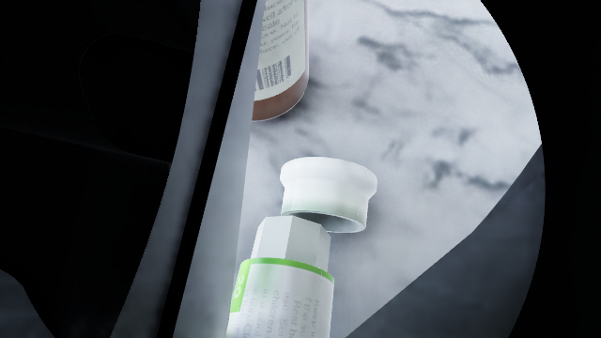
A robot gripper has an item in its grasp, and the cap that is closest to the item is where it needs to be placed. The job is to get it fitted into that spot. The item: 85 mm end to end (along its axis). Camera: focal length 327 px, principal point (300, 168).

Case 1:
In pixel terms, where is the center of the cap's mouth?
(322, 222)
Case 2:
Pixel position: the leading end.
(294, 231)
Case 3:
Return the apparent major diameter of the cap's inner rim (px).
75 px
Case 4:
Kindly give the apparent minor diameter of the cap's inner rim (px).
16 px
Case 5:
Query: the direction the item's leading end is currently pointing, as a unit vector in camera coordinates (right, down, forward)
[0.15, -0.82, 0.55]
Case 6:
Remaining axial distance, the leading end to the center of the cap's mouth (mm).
5.0 mm
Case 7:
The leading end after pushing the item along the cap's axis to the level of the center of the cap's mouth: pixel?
(296, 216)
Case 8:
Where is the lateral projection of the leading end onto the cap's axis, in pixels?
(320, 237)
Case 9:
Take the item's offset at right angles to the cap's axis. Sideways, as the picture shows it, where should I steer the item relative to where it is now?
Further right
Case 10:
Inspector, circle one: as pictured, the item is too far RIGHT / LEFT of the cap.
Left
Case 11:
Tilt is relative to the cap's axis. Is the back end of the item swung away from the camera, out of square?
No
